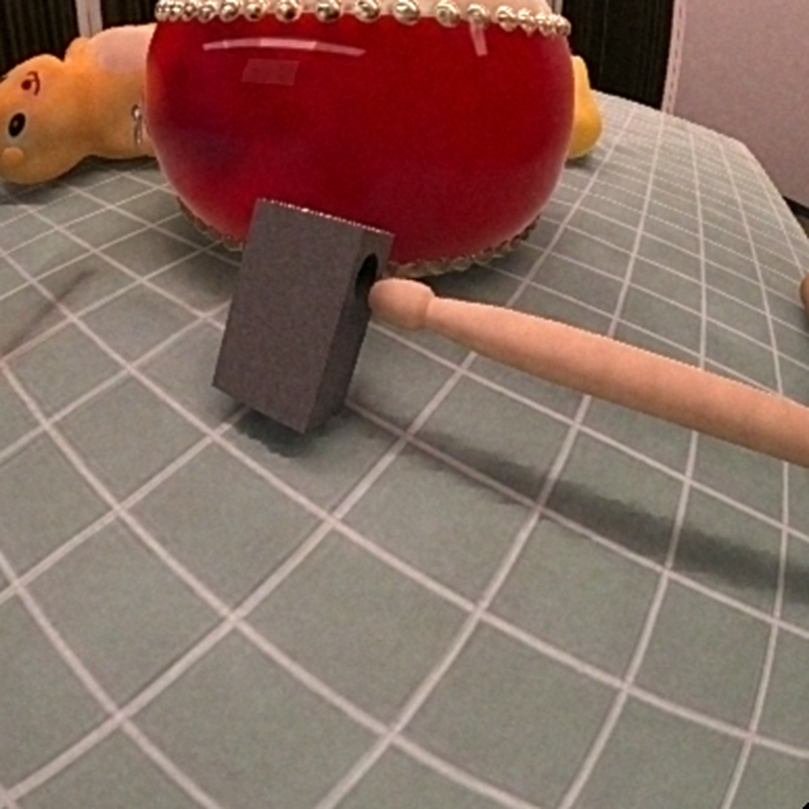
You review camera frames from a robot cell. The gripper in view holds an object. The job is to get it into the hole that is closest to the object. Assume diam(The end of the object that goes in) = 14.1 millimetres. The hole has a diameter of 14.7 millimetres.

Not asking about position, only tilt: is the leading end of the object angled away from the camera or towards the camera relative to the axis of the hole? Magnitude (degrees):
0 deg
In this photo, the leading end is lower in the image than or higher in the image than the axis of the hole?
lower
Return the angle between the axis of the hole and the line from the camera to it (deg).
69
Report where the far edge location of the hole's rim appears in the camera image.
[374, 280]
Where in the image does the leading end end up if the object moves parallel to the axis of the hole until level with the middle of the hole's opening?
[365, 291]
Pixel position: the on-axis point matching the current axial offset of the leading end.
[373, 279]
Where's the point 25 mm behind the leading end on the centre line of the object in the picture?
[451, 319]
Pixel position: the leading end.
[371, 294]
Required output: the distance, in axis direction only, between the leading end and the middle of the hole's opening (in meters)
0.002
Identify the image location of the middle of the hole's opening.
[366, 277]
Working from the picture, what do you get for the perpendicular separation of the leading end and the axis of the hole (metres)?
0.005
